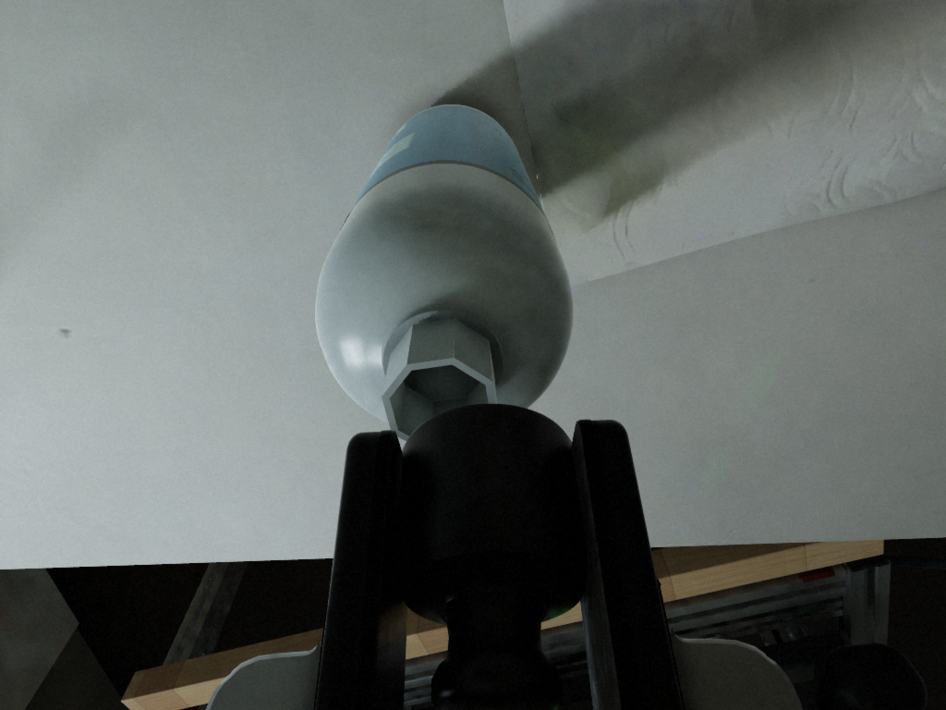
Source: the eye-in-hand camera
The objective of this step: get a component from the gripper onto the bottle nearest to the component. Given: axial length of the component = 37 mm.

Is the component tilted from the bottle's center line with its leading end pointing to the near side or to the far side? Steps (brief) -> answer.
If it were straight, the component would be seen about 40° from end-on
It's seen about 54° from end-on
Its back end leans 54 - 40 = 14° to the far side, so its leading end points to the near side
Final answer: Near side
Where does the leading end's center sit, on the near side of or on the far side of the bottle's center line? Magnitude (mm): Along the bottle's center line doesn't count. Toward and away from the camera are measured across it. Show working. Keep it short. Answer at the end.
Leading end at (487, 456), bottle at (440, 408)
Gap along the axis ≈ 18.0 mm
Pushed straight on, it lands at (483, 393)
Its miss has a component of 14.1 px to the near side
Scale that way ≈ 4.39 px/mm
Offset = 14.1 / 4.39 = 3.2 mm
Final answer: Near side, 3.2 mm
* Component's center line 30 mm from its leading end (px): (495, 656)
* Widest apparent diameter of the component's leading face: 173 px
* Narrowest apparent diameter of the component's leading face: 102 px
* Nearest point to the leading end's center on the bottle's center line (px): (437, 472)
